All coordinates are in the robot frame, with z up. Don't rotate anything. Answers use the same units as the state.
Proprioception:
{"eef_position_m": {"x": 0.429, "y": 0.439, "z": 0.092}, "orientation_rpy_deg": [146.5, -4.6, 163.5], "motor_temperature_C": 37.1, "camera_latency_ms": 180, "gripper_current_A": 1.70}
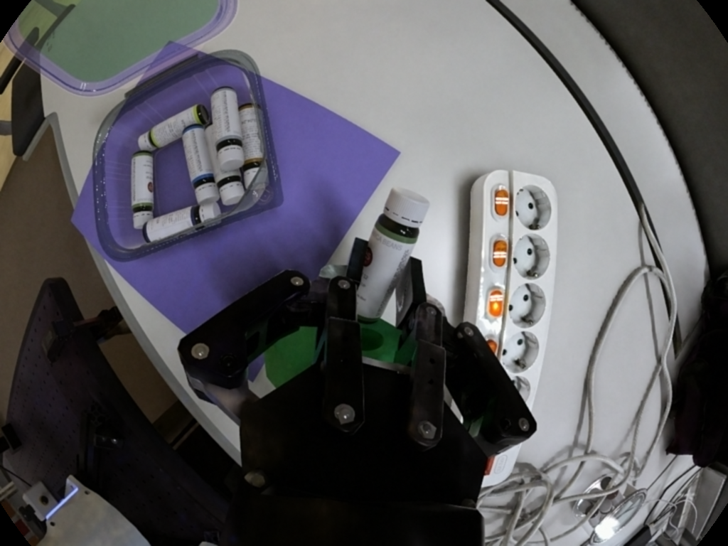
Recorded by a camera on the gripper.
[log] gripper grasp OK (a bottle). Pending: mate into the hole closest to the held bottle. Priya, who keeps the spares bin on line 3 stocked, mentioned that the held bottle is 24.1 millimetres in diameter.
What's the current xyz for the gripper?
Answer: {"x": 0.429, "y": 0.439, "z": 0.092}
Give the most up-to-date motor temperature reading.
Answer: 37.1 C
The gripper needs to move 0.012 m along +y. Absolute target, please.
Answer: {"x": 0.429, "y": 0.451, "z": 0.092}
